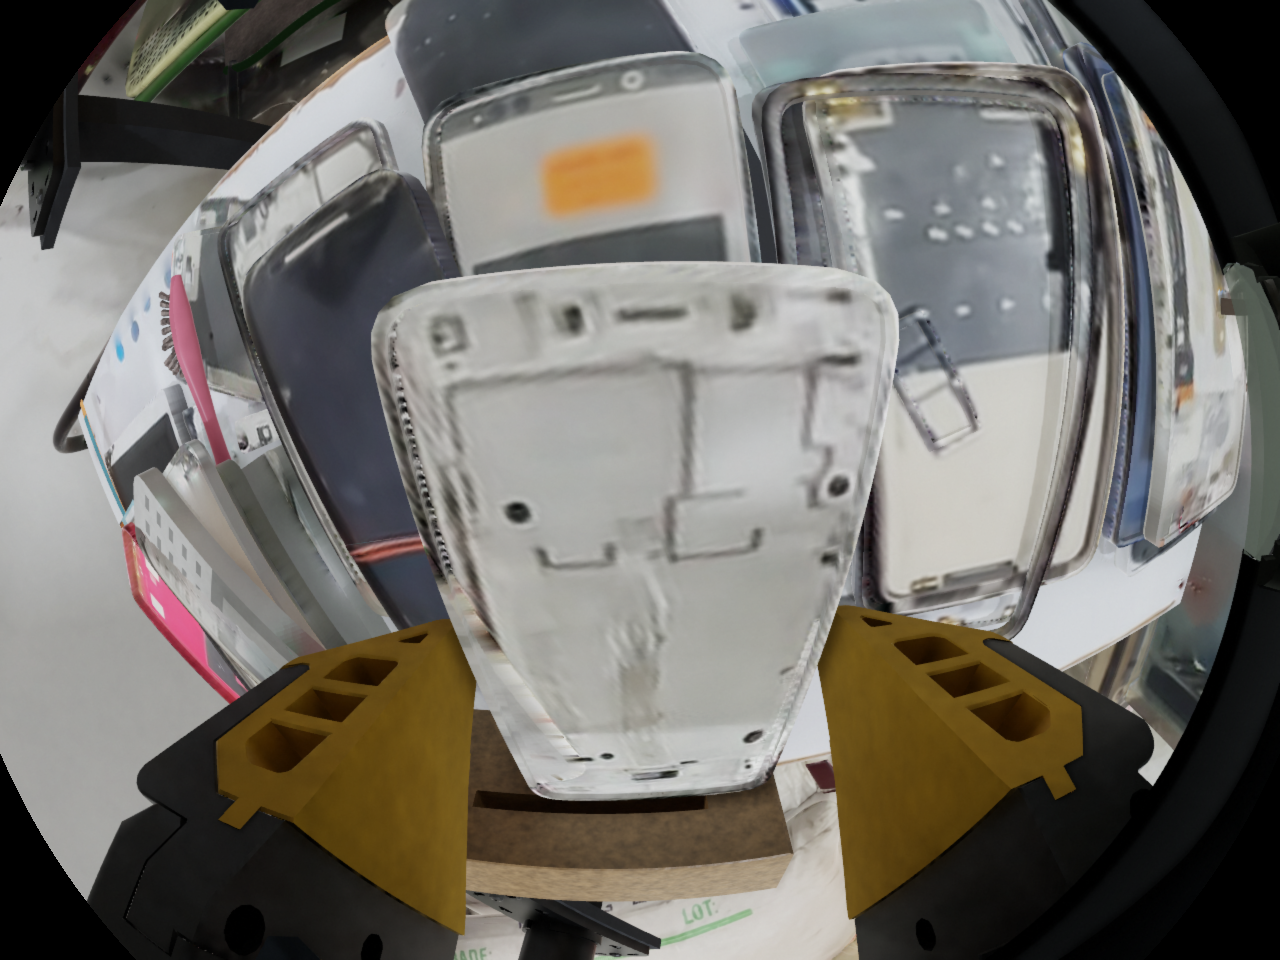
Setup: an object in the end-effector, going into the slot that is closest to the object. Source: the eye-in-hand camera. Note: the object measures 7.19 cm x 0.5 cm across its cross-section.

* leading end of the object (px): (651, 792)
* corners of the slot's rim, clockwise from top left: (476, 790), (706, 791), (708, 808), (472, 806)
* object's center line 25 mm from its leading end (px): (650, 758)
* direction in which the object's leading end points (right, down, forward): [0.03, 0.86, 0.51]
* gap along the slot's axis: 1 mm
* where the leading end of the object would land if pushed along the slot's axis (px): (651, 793)
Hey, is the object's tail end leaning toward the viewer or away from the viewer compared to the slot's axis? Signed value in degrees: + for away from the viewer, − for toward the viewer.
-9
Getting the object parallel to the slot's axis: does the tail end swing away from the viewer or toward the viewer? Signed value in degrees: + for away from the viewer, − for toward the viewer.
9
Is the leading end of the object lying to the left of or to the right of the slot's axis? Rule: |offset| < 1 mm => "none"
right
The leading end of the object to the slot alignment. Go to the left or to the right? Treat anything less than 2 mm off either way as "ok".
left
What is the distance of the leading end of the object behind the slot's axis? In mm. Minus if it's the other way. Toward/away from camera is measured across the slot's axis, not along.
1
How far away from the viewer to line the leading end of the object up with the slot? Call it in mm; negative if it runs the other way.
-1
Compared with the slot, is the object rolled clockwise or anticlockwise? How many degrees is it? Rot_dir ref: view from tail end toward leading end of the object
1° anticlockwise
